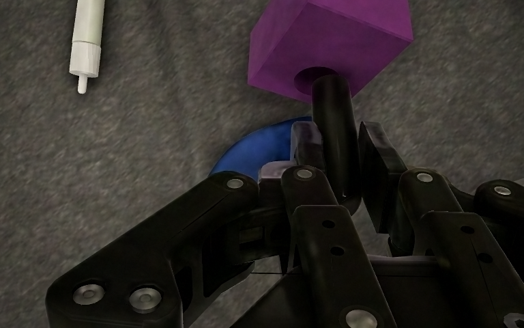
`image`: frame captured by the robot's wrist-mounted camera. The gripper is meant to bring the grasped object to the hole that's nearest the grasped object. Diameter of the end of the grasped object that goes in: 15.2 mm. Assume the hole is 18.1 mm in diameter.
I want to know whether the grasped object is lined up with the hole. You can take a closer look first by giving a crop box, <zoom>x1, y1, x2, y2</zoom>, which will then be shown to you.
<zoom>220, 0, 430, 210</zoom>
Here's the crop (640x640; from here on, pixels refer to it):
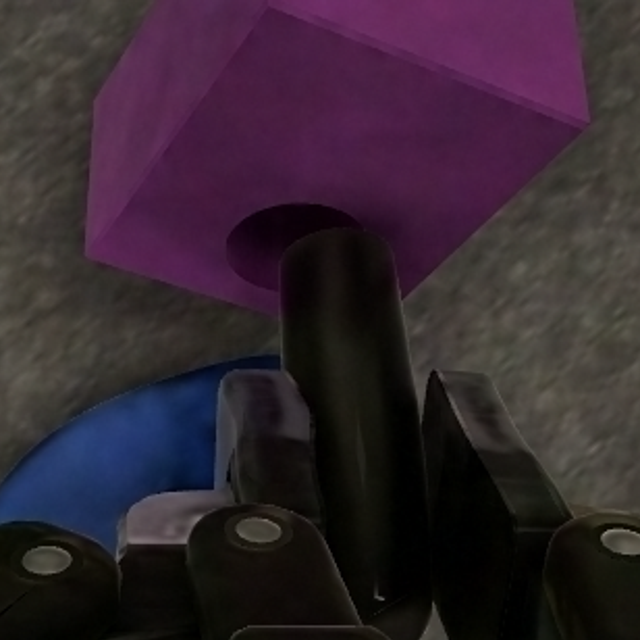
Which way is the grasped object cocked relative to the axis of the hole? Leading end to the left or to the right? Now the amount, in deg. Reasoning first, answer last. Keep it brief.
Leading end at (335,261)
30 mm back along its center line: (356,476)
If it were straight, that would be at (342,472)
The difference has a component of 13.7 px to the right
At about 8.78 px/mm, that's 13.7 / 8.78 = 1.6 mm
Its tail end leans asin(1.6 / 30) = 3° that way, so its leading end points to the left
Final answer: Left, 3°
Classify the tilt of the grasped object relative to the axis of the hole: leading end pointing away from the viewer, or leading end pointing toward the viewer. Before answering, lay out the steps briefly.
If it were straight, the grasped object would be seen about 53° from end-on
It's seen about 55° from end-on
Its tail end leans 55 - 53 = 2° away from the viewer, so its leading end points toward the viewer
Final answer: Toward
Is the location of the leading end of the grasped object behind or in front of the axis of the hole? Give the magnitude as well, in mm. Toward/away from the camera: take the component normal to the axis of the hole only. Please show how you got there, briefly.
Leading end at (335,261), hole at (297,249)
Gap along the axis ≈ 2.3 mm
Pushed straight in, it lands at (335,246)
Its miss has a component of 1.5 px toward the viewer
Scale that way ≈ 4.97 px/mm
Offset = 1.5 / 4.97 = 0.3 mm
Final answer: In front, 0.3 mm
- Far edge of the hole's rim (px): (299,292)
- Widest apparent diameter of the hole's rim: 145 px
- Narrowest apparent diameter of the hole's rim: 89 px
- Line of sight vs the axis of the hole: 52°
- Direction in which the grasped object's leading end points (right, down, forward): [-0.02, -0.90, 0.44]
